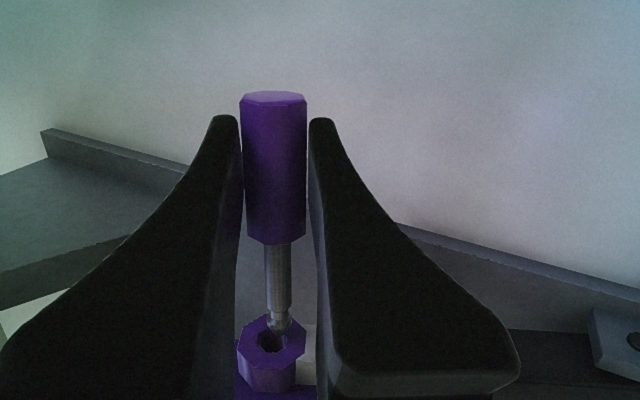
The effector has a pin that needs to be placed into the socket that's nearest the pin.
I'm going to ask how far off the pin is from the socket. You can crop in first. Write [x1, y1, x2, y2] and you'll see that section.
[220, 260, 330, 370]
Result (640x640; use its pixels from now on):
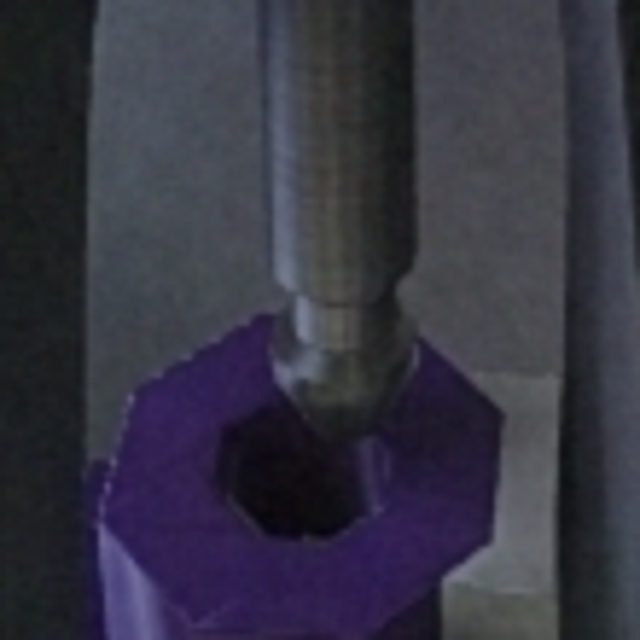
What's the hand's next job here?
Tilt the pin's tail end 4° closer to the camera, pivoting on its leading end. Move the pin 2.2 mm left. Then slide it straight in.
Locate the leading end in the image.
(346, 417)
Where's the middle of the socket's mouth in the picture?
(308, 466)
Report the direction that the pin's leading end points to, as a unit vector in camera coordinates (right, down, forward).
[-0.03, 0.90, 0.43]
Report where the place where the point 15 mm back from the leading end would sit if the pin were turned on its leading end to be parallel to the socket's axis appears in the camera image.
(342, 217)
